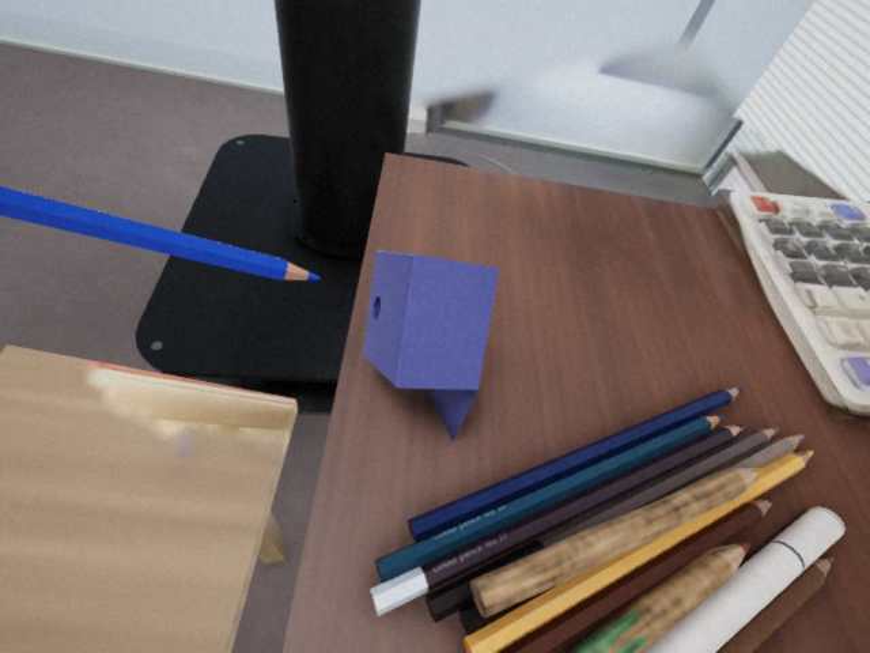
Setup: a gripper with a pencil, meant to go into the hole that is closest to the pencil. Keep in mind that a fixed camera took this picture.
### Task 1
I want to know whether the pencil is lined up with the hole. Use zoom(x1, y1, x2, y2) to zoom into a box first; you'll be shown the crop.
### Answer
zoom(230, 200, 410, 380)
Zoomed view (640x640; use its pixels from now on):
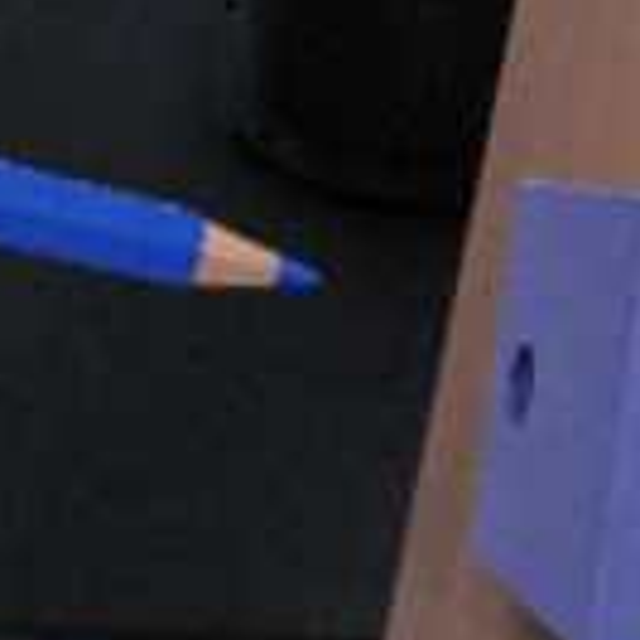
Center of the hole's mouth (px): (521, 384)
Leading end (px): (316, 280)
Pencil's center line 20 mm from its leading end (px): (88, 224)
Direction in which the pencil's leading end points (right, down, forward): [0.84, 0.18, 0.52]
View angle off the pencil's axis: 75 degrees
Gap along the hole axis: 18.3 mm
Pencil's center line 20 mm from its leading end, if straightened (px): (82, 250)
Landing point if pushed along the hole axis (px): (508, 304)
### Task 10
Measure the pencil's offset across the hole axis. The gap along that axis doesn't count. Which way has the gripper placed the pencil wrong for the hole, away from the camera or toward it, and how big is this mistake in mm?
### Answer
Away from the camera, 6.7 mm.
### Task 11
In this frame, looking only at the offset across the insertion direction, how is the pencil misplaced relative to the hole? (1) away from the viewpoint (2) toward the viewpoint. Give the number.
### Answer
1
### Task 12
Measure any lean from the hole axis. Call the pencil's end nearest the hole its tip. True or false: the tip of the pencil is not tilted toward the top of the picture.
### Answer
True
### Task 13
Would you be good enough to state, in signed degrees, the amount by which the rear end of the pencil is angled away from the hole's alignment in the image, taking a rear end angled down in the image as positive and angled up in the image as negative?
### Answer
-6°
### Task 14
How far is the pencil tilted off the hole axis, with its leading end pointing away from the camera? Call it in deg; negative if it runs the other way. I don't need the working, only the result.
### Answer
+6
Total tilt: 9 degrees
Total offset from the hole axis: 9.9 mm
